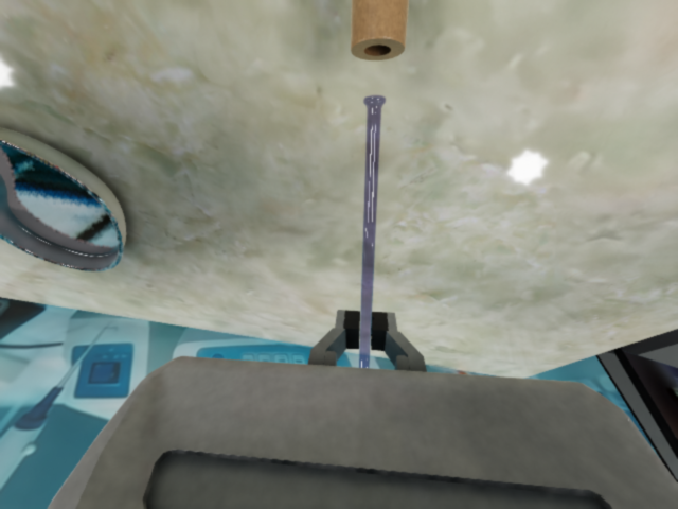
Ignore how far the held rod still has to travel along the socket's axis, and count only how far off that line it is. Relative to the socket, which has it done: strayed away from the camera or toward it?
away
